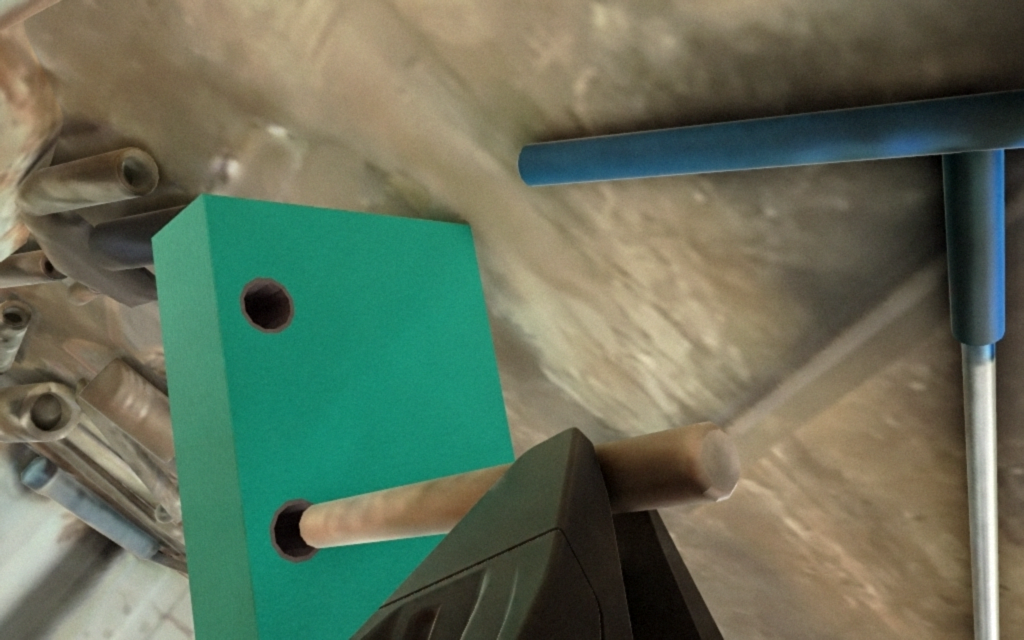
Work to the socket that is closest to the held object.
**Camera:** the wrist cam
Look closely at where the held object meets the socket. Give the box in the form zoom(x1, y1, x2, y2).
zoom(160, 350, 450, 640)
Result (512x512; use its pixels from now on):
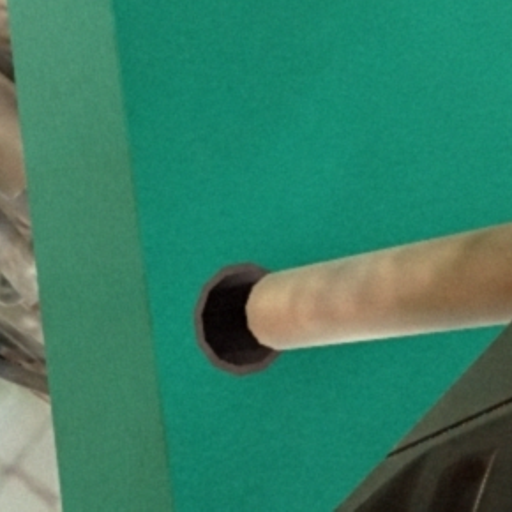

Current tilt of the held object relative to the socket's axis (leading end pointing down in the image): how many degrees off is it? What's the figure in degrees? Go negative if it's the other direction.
0

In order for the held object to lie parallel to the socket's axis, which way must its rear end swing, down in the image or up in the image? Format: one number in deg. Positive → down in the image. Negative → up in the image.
0

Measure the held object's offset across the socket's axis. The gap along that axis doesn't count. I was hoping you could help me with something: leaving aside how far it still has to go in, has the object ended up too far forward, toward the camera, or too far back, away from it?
forward

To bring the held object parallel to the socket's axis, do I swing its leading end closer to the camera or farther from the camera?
closer

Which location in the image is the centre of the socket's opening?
x=244, y=318

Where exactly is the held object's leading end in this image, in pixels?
x=278, y=310

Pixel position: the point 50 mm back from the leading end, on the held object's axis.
x=484, y=276

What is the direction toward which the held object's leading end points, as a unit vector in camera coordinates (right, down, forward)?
[-0.61, 0.26, 0.74]

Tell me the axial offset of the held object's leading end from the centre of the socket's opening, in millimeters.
22.8 mm

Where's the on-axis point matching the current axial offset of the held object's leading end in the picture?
x=330, y=303

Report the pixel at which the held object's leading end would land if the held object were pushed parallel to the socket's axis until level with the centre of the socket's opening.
x=194, y=325

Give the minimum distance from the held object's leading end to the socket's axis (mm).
8.0 mm
